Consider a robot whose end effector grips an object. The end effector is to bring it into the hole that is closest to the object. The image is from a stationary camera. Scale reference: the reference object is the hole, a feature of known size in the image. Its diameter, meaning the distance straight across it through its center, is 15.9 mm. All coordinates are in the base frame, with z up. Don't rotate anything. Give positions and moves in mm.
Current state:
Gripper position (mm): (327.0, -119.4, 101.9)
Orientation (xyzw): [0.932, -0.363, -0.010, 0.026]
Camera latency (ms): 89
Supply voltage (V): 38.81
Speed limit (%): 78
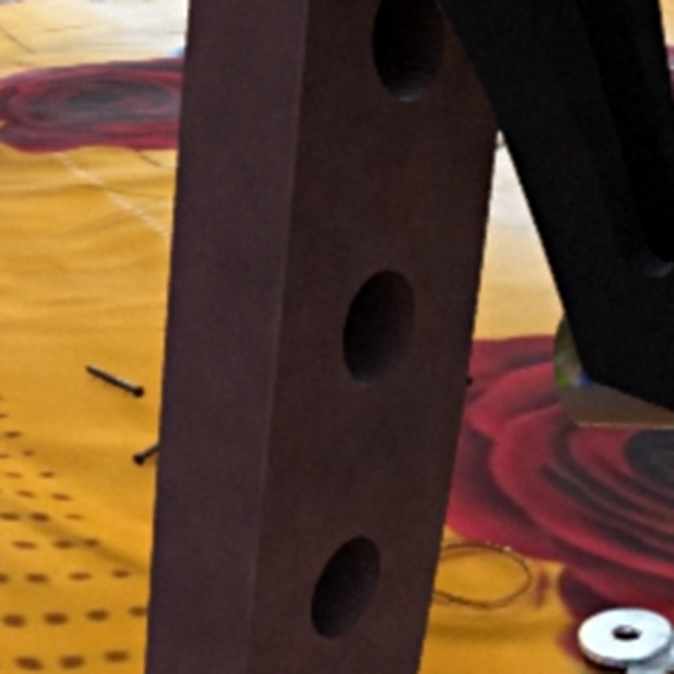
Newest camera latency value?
89 ms
